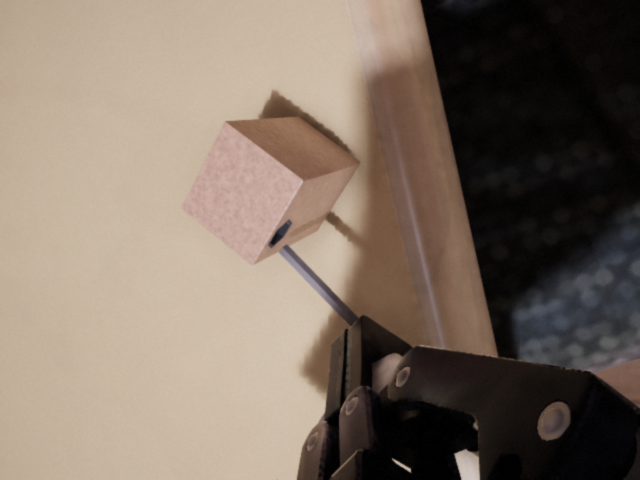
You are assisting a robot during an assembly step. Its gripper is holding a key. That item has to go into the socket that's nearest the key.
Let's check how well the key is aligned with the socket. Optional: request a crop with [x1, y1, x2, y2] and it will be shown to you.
[240, 200, 360, 320]
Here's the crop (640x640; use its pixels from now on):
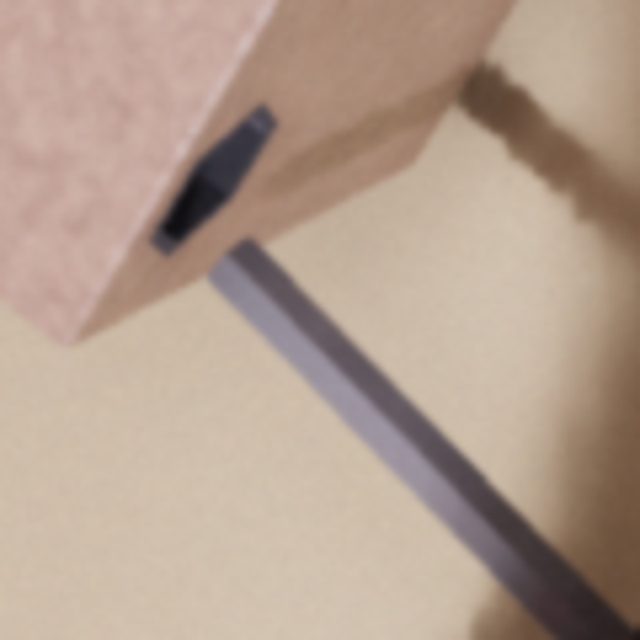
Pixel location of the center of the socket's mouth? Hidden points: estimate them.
(214, 180)
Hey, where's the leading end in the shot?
(230, 259)
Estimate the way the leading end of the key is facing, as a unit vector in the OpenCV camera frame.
[-0.69, -0.70, 0.20]
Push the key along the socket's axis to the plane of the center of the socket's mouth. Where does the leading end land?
(186, 225)
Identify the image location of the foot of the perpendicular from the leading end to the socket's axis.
(258, 215)
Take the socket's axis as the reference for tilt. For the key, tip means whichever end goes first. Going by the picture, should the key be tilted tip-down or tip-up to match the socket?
tip-down
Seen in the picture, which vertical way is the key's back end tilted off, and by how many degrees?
Down, 8°
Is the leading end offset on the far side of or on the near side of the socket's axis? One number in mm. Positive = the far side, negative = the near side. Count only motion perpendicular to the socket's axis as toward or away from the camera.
1
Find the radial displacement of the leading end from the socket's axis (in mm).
4
